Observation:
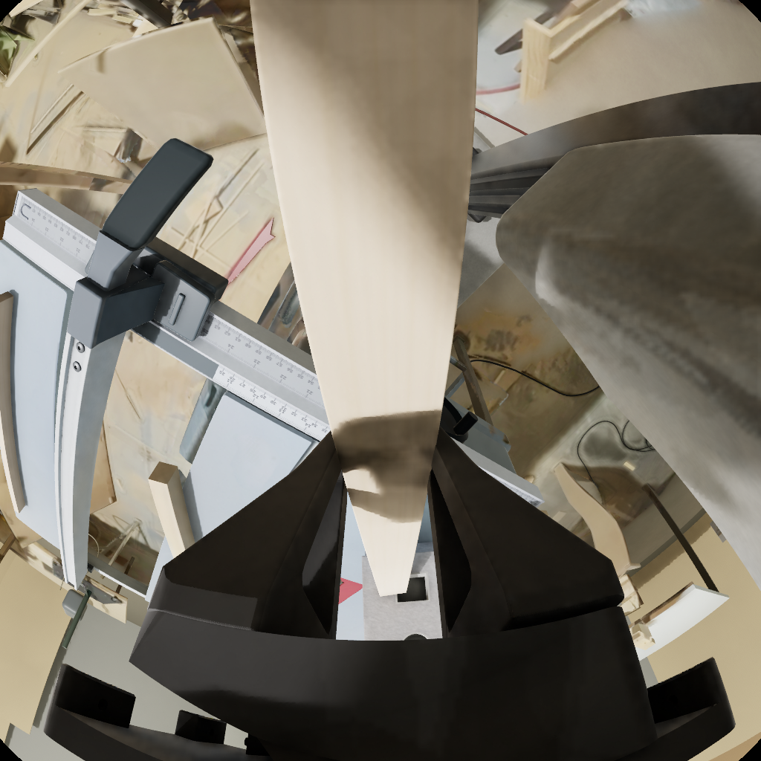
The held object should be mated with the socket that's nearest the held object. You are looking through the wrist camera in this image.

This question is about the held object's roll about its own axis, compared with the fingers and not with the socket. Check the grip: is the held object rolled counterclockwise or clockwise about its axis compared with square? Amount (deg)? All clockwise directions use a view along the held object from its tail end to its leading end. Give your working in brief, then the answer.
Across its leading end, its midline runs from [378, 585] to [404, 581]
Square in the fingers, that would run from [378, 583] to [404, 582]
So it's rolled about 8° counterclockwise
So: counterclockwise, 8°

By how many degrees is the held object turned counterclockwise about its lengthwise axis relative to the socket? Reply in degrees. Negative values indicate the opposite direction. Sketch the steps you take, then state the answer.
Across its leading end, its midline runs from [378, 585] to [404, 581]
Matched to the socket, that would run from [378, 583] to [404, 582]
So it's rolled about 6° counterclockwise
So: 6

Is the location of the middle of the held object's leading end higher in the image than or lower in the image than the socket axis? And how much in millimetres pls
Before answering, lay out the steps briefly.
Leading end at [391, 583], socket at [412, 587]
Gap along the axis ≈ 0.4 mm
Pushed straight in, it lands at [391, 583]
Its miss has a component of 5.0 px up in the image
Scale that way ≈ 0.96 px/mm
Offset = 5.0 / 0.96 = 5.2 mm
So: higher, 5.2 mm

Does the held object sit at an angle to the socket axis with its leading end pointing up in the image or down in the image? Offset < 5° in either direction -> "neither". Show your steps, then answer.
Leading end at [391, 583]
50 mm back along its center line: [390, 574]
If it were straight, that would be at [390, 575]
The difference has a component of 1.0 px up in the image
At about 1.1 px/mm, that's 1.0 / 1.1 = 0.9 mm
Its tail end leans asin(0.9 / 50) = 1° that way, so its leading end points down in the image
So: neither

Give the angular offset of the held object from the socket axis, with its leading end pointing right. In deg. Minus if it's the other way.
-1
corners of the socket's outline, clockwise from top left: [395, 575], [426, 573], [428, 599], [397, 602]
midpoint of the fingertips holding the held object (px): [386, 437]
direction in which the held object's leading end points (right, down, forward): [0.04, 0.66, 0.75]
